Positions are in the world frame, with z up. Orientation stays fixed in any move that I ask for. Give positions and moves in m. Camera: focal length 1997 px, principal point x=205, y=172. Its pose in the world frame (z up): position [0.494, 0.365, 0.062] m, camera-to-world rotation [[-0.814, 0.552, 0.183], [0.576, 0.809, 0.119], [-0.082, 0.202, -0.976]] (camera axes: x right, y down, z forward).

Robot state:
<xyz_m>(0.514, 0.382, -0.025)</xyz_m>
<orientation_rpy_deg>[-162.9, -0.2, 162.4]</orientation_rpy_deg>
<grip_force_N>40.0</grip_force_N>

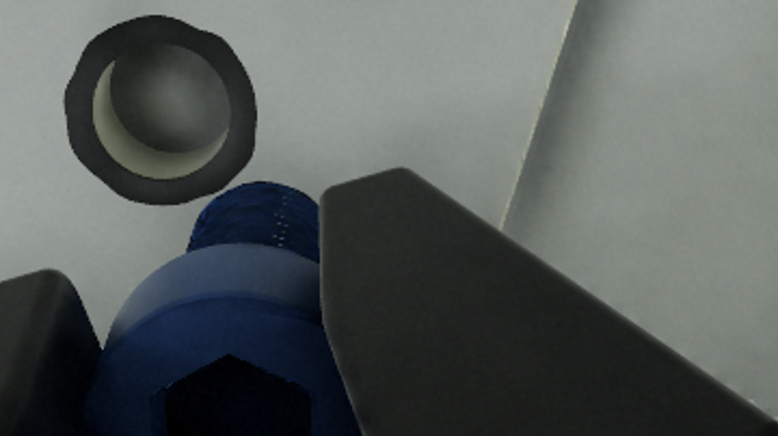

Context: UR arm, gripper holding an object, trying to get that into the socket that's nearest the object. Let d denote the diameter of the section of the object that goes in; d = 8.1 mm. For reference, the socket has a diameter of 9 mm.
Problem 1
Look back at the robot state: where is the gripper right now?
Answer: (0.514, 0.382, -0.025)
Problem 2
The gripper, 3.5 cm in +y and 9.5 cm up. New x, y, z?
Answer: (0.514, 0.417, 0.070)
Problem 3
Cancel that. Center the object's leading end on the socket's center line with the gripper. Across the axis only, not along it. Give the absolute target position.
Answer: (0.518, 0.374, -0.025)
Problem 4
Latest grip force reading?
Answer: 40.0 N
